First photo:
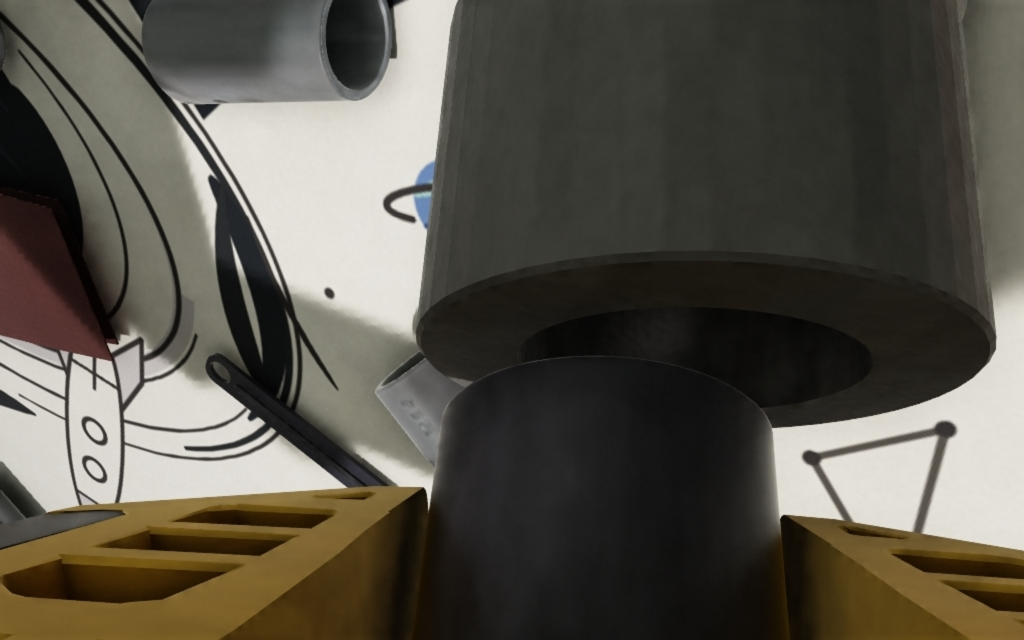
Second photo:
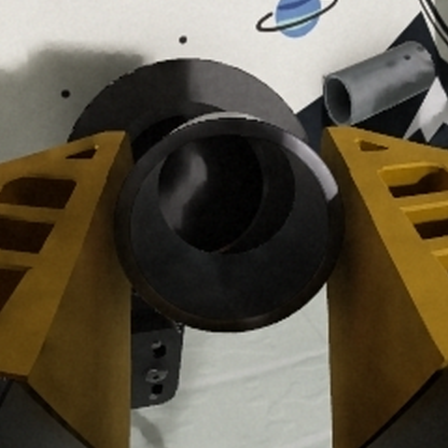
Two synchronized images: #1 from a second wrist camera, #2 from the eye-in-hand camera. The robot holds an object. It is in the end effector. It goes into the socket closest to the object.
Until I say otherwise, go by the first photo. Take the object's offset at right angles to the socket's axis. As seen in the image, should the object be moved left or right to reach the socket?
Right

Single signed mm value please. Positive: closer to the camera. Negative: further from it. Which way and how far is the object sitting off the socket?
3.8

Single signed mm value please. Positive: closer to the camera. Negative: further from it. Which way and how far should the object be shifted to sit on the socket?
-3.8

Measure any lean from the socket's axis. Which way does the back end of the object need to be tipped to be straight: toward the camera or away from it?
The back end needs to be tipped away from the camera.

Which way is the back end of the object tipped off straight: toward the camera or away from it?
The back end is tipped toward the camera.
